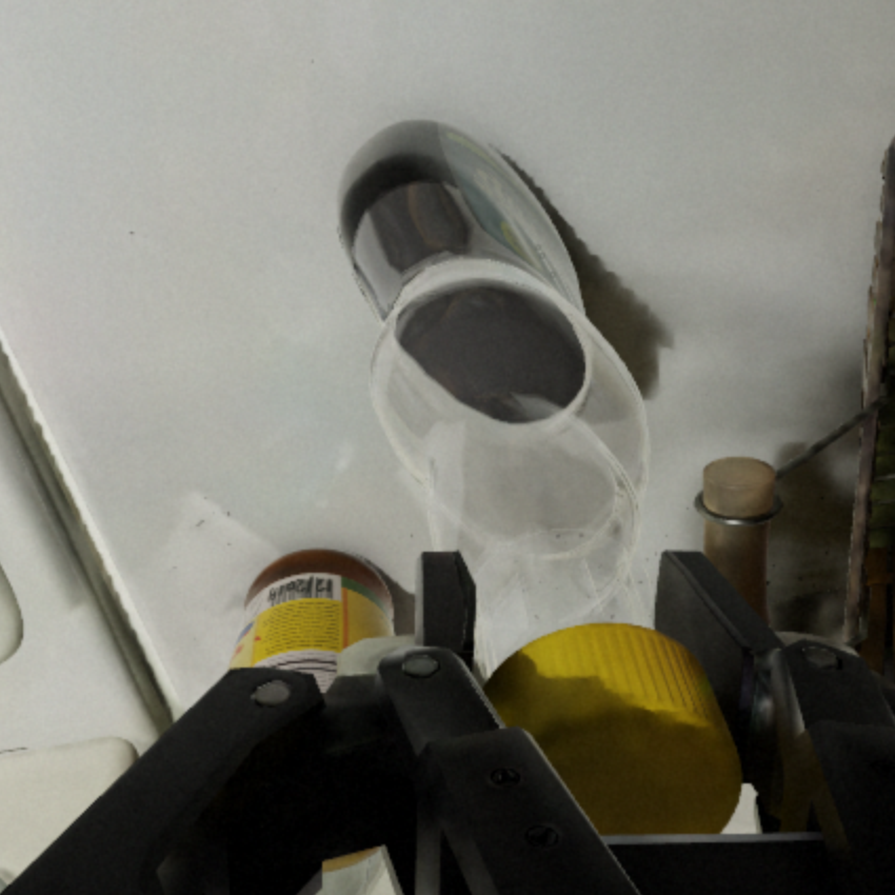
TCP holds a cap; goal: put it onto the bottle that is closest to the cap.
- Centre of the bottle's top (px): (577, 682)
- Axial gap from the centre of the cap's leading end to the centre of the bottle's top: 11.2 mm
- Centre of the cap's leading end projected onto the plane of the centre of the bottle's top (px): (576, 661)
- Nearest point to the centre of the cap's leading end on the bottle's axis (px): (592, 736)

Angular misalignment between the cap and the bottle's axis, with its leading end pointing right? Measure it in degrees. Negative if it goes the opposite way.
0

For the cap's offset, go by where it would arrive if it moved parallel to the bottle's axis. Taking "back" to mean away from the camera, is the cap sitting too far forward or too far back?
too far forward

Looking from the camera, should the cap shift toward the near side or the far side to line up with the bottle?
Far side

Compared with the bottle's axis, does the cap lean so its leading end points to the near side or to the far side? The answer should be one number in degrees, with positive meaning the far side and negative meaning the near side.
1

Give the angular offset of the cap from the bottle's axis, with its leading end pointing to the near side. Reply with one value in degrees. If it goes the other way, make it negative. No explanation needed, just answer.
-1
